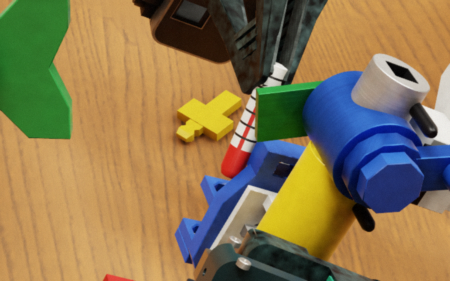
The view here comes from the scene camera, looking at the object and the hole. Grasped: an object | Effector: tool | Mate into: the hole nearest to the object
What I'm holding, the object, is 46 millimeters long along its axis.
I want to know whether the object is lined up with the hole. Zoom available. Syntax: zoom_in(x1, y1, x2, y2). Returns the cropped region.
zoom_in(170, 100, 310, 240)
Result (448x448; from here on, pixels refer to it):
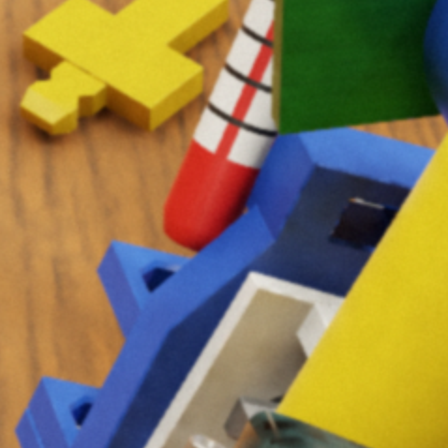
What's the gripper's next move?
Swing the object's rear end 5 degrees right and 13 degrees towards the camera, pivoting on its leading end. Move the object 2.1 mm right and 7.9 mm away from the camera. Then push it straight in.
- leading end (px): [188, 242]
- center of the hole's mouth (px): [182, 290]
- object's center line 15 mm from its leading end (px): [238, 127]
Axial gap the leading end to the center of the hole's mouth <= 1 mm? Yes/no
no
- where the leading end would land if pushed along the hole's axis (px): [153, 308]
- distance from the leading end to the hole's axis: 8.2 mm
